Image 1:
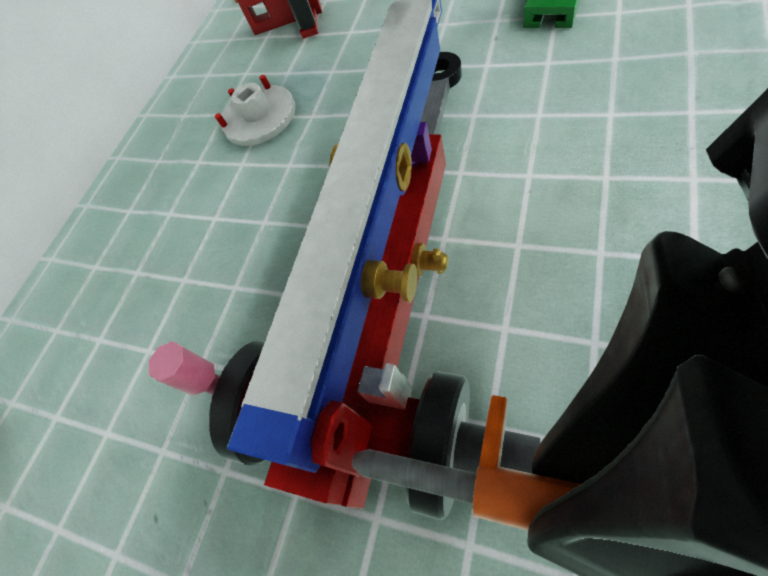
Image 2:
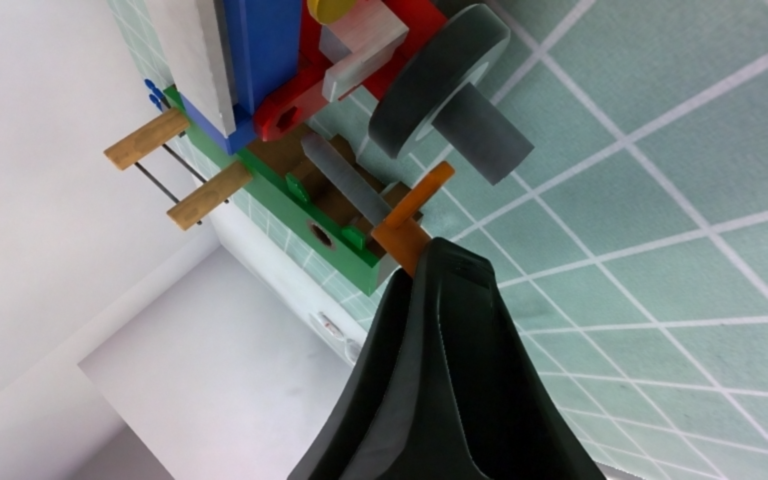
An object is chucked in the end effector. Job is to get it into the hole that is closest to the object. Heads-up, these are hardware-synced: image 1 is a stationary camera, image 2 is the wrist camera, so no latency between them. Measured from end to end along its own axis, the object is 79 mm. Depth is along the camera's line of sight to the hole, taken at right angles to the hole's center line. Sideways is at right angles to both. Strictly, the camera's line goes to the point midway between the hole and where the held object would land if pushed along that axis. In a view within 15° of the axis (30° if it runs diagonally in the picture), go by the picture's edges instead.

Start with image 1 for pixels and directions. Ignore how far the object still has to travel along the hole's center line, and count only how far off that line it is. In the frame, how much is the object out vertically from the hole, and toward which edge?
6 mm, toward the bottom edge

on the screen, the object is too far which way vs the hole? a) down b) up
a

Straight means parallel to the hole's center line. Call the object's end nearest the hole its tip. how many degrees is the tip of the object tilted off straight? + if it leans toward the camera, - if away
-1.8°

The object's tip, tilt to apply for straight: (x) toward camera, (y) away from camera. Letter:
x
